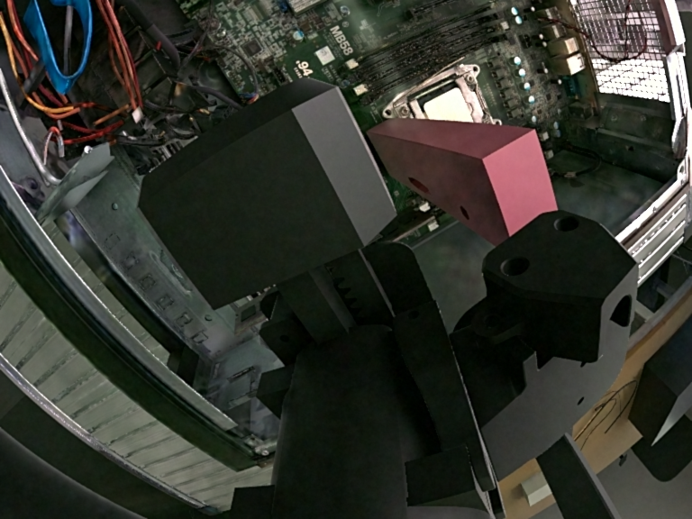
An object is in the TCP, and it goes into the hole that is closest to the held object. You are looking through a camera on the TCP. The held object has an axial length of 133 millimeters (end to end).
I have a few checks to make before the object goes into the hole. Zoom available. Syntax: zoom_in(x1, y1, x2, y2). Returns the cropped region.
zoom_in(360, 130, 510, 280)
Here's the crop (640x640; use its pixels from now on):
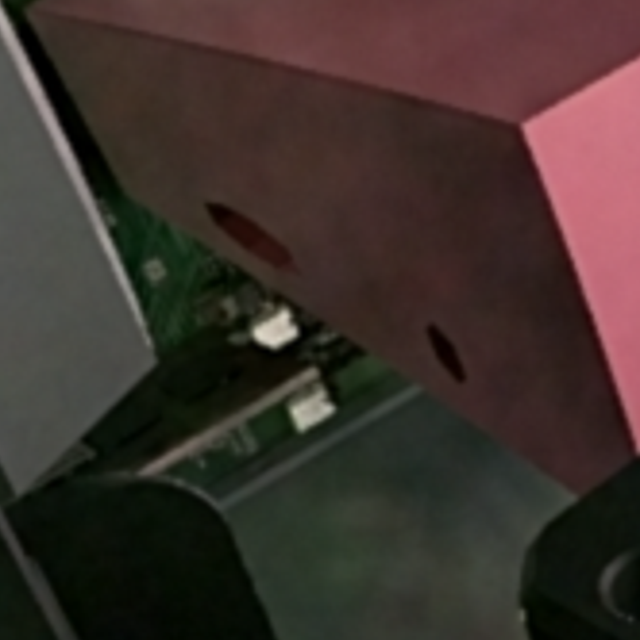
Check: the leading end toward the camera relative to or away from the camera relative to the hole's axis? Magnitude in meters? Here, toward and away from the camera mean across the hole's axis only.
Can't tell exactly from this view: somewhere between 0.0100 m toward and 0.0020 m away. I'd look again from closer, or from another side.
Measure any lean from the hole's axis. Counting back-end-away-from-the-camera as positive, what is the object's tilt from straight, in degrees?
-8 degrees
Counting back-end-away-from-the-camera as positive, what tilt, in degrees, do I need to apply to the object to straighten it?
8 degrees
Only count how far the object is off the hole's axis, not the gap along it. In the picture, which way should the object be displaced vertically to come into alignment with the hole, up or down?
Up
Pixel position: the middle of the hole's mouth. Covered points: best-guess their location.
(248, 235)
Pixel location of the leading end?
(264, 346)
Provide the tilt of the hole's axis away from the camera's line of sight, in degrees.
78
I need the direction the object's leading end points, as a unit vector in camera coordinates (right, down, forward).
[0.86, -0.51, 0.06]
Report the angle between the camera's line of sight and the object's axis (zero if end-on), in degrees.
72
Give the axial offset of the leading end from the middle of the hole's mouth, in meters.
0.0073
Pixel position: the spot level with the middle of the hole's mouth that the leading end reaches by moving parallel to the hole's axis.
(306, 321)
